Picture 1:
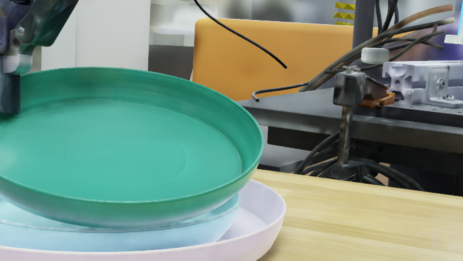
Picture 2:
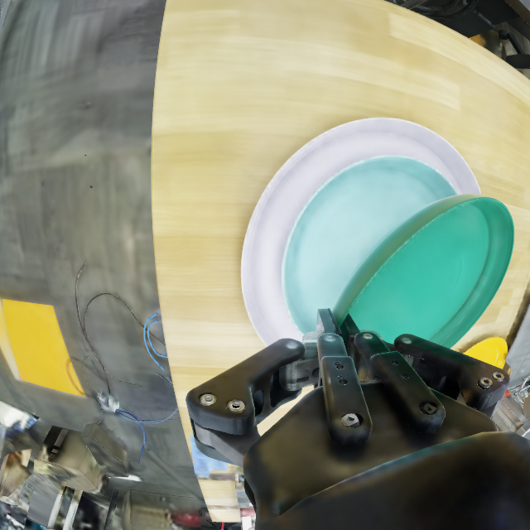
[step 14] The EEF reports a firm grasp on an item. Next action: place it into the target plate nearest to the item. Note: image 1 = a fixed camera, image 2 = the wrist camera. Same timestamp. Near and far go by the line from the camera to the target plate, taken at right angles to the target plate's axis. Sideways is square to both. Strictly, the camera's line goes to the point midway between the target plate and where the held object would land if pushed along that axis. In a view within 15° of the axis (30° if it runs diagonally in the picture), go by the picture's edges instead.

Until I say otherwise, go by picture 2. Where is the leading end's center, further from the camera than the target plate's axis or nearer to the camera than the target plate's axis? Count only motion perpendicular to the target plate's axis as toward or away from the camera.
Further
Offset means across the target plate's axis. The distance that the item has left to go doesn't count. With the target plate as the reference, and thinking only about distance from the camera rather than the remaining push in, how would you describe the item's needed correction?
Closer to the camera
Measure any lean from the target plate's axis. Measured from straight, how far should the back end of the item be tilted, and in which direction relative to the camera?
16°, toward the camera
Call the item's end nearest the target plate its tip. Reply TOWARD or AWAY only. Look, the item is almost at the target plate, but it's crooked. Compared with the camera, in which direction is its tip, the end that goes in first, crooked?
TOWARD
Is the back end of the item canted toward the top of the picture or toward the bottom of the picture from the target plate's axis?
Down
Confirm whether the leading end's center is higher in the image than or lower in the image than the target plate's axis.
Lower
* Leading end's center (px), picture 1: (114, 156)
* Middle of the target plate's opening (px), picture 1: (100, 189)
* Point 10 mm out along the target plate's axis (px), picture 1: (100, 174)
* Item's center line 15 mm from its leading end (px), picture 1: (115, 135)
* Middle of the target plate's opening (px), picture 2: (392, 270)
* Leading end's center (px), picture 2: (420, 295)
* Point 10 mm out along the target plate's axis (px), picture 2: (398, 275)
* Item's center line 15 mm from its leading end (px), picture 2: (431, 307)
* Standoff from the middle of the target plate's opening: 25 mm
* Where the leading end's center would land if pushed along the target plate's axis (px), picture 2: (404, 282)
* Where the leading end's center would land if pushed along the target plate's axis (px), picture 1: (112, 195)
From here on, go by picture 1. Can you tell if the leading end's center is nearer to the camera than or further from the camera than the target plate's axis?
Nearer
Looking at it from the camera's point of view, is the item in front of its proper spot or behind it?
front
